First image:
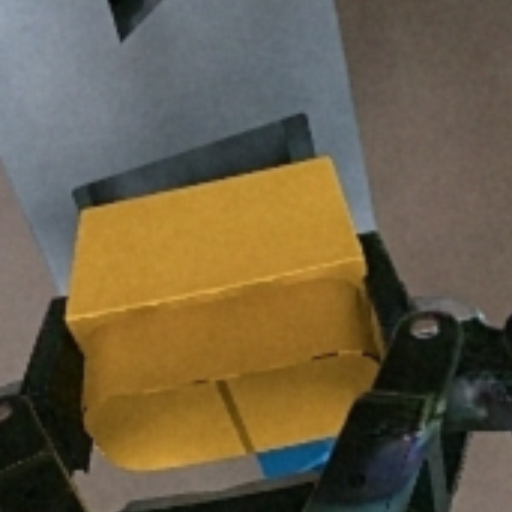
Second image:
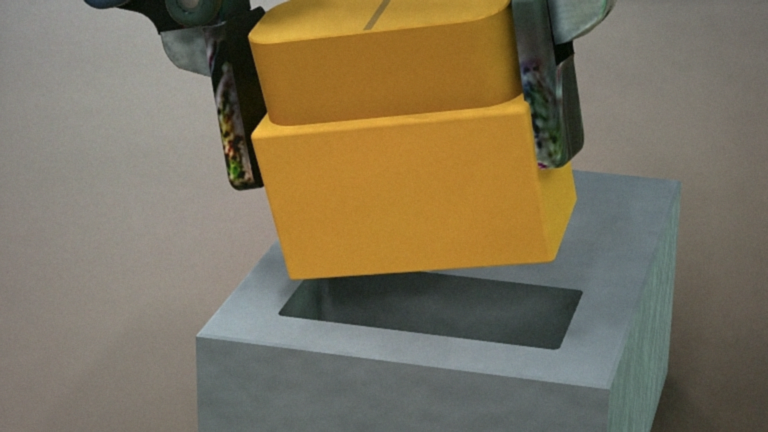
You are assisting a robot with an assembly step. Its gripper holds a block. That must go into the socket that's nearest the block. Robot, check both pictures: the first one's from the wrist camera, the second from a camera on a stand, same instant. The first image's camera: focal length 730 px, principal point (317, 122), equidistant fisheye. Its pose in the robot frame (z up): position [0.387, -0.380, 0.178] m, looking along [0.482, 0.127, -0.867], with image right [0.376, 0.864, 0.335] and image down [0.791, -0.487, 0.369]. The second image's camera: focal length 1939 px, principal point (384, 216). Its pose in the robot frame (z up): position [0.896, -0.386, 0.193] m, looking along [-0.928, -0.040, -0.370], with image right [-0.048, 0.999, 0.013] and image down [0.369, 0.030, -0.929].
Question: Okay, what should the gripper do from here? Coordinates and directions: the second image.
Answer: Tilt the block's tail end 13° right and 4° away from the camera, pivoting on its leading end. Then guide it straight in.
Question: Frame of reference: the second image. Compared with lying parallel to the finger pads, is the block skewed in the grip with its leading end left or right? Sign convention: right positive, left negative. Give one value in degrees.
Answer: 0
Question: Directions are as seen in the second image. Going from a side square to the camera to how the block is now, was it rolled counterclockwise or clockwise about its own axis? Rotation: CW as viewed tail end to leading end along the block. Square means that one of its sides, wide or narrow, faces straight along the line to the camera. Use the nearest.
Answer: clockwise
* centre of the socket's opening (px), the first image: (205, 204)
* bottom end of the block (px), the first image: (218, 232)
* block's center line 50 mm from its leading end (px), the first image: (233, 391)
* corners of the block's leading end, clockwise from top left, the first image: (79, 209), (330, 154), (347, 250), (120, 299)
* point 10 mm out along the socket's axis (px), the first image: (213, 222)
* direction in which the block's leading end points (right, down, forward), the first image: [-0.16, -0.52, 0.84]
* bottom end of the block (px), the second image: (434, 238)
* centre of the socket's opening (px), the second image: (432, 302)
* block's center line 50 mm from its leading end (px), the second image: (388, 36)
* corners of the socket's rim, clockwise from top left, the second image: (318, 259), (583, 290), (558, 350), (276, 315)
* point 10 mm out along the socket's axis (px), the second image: (433, 262)
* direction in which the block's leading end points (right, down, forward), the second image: [0.21, 0.89, 0.42]
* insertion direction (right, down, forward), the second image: [-0.01, 0.93, 0.37]
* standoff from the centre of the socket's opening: 15.8 mm
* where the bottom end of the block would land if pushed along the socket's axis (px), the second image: (432, 301)
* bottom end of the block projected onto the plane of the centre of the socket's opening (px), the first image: (205, 202)
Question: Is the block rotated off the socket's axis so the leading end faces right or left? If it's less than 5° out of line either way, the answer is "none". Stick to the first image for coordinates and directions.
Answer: right
